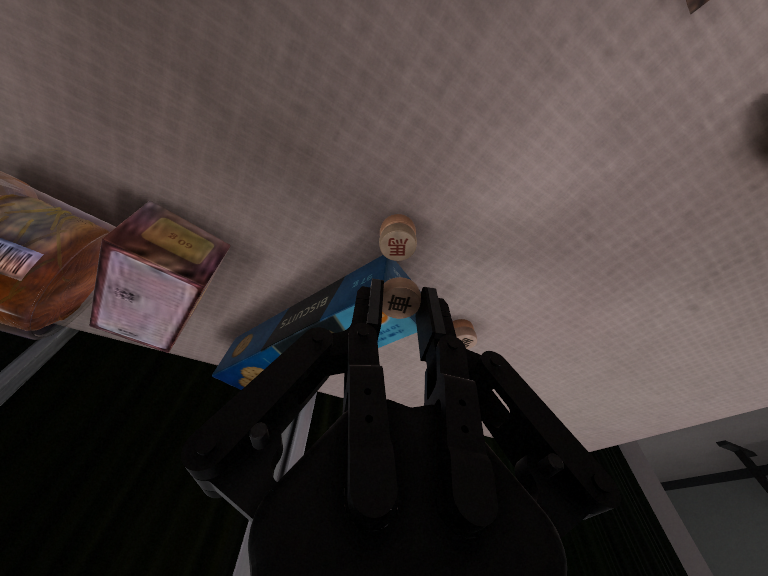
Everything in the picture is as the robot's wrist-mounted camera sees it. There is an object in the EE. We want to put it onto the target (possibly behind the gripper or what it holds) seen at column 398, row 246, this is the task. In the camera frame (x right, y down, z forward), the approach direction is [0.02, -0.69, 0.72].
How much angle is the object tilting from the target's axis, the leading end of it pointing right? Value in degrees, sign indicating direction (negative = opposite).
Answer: 0
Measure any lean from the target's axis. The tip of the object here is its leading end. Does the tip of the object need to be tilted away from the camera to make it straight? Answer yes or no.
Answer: no
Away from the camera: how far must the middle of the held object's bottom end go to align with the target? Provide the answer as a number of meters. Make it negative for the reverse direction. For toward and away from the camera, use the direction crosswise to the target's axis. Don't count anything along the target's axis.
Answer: -0.013
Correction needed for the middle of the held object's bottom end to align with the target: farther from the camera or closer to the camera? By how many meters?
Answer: Closer, 0.013 m
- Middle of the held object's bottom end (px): (399, 293)
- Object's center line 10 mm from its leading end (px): (399, 303)
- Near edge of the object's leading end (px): (398, 276)
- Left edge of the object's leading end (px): (379, 293)
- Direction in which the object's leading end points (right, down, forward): [0.03, -0.60, 0.80]
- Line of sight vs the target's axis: 35°
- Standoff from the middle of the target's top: 0.030 m
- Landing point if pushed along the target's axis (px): (398, 262)
